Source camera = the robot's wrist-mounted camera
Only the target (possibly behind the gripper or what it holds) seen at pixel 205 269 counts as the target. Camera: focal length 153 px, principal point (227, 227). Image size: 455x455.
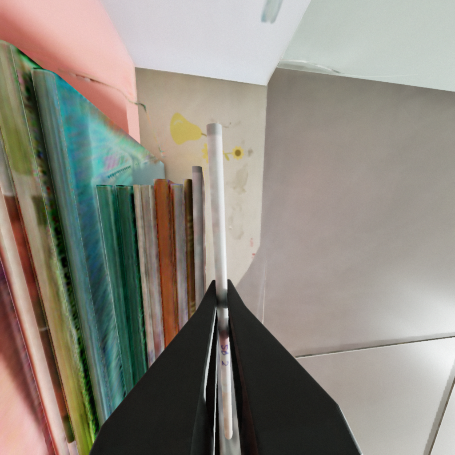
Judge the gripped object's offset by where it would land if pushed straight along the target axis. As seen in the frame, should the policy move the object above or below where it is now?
Below

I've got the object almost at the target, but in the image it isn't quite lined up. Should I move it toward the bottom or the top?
bottom

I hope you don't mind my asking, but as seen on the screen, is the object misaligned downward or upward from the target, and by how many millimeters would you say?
Upward, 4.8 mm

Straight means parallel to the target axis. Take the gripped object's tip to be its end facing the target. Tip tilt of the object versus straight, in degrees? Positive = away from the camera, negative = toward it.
+5°

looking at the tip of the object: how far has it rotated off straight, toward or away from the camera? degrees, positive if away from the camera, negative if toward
+5°
